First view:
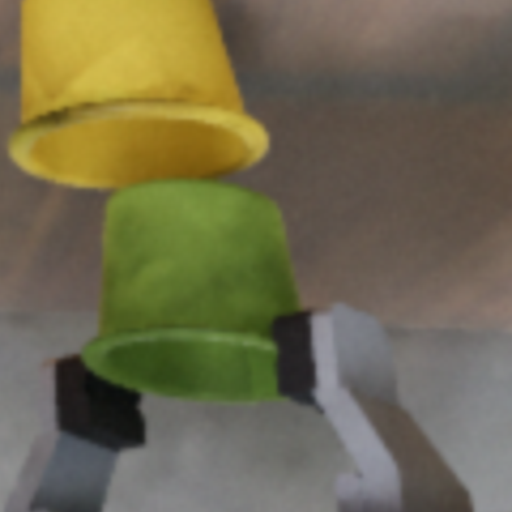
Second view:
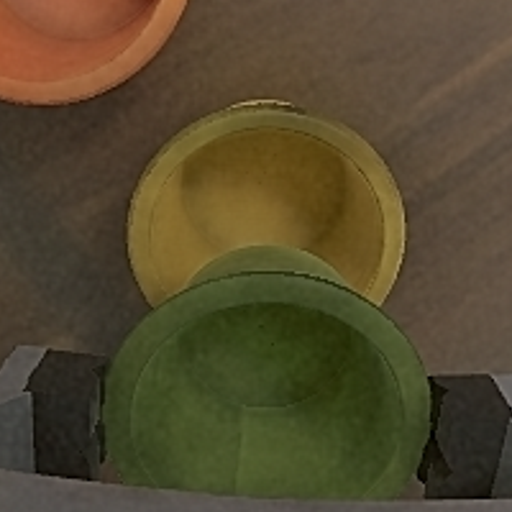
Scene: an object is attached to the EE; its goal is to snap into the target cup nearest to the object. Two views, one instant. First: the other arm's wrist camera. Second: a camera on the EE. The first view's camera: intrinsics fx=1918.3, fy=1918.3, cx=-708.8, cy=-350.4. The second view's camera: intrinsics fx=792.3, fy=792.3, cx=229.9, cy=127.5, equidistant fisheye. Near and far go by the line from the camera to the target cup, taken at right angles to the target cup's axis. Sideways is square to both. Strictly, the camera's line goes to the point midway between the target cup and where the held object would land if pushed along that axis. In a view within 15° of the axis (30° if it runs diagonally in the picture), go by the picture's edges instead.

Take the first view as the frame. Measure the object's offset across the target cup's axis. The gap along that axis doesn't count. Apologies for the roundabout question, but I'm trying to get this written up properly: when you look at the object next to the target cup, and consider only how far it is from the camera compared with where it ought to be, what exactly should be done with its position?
Move it closer to the camera

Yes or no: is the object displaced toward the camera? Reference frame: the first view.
No

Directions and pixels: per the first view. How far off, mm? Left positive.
-10.0 mm

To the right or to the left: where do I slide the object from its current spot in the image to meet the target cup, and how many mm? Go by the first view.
To the left, 10.0 mm

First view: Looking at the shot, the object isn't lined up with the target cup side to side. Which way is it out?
Right

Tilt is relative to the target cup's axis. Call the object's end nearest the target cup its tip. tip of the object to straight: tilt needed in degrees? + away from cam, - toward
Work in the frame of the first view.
-3°

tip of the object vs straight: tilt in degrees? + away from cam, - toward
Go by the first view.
+3°

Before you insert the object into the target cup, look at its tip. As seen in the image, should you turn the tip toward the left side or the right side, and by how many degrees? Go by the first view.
The left side, 4 degrees

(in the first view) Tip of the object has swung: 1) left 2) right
2
